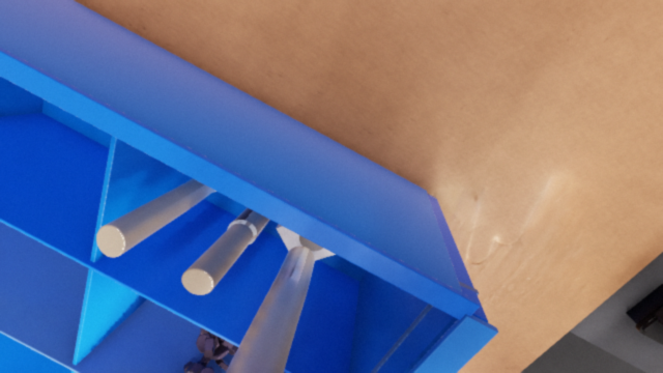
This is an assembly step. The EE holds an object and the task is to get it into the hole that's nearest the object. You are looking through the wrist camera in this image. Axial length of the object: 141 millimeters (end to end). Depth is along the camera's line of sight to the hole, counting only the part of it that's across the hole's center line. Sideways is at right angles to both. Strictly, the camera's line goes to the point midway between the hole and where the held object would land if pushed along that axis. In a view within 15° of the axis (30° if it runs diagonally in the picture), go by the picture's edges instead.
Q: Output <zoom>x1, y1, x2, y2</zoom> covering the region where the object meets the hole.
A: <zoom>230, 200, 390, 360</zoom>
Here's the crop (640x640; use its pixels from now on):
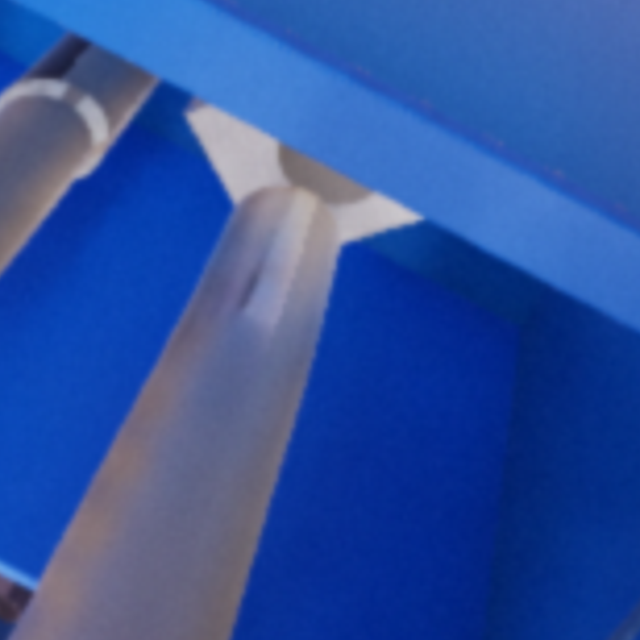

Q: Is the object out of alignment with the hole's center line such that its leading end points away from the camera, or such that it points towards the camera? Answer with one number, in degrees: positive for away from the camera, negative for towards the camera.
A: 11
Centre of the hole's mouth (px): [331, 160]
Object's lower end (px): [285, 231]
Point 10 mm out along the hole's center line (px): [319, 189]
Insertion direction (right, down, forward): [0.16, -0.34, 0.93]
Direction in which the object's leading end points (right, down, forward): [0.06, -0.18, 0.98]
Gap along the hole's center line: 24.0 mm
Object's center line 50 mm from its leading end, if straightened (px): [183, 452]
